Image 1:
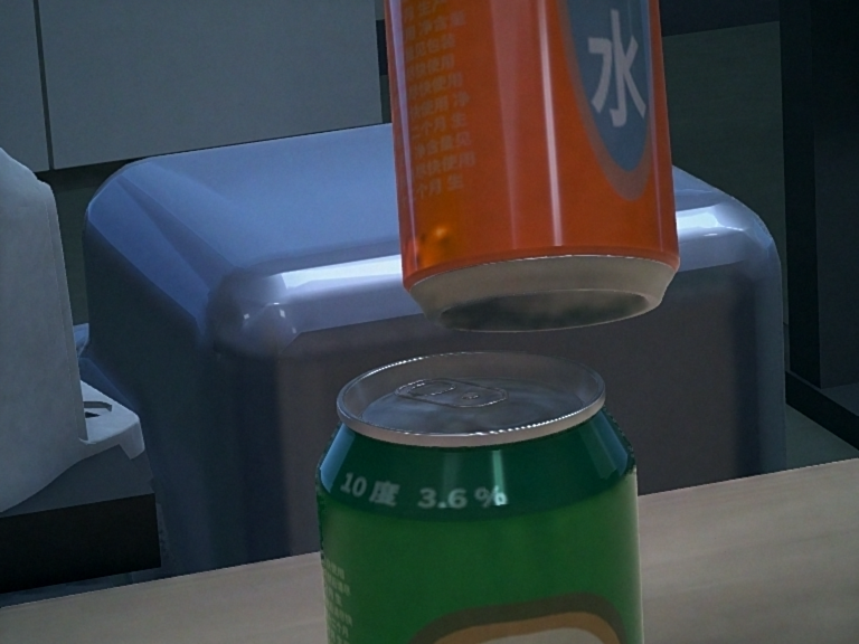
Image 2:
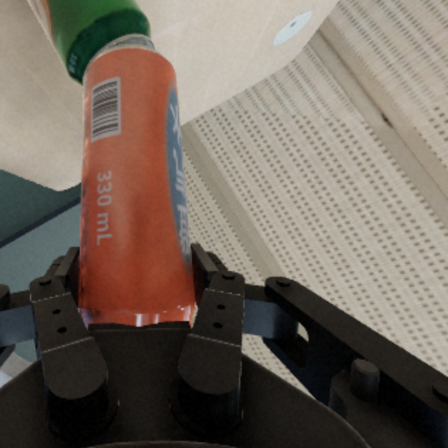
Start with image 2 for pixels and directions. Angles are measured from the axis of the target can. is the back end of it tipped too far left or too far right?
left
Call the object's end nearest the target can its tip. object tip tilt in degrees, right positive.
24
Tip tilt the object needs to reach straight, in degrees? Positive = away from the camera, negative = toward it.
-13°
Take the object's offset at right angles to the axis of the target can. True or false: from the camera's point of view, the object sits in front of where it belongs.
True
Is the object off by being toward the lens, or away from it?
Toward the lens, 15.8 mm.
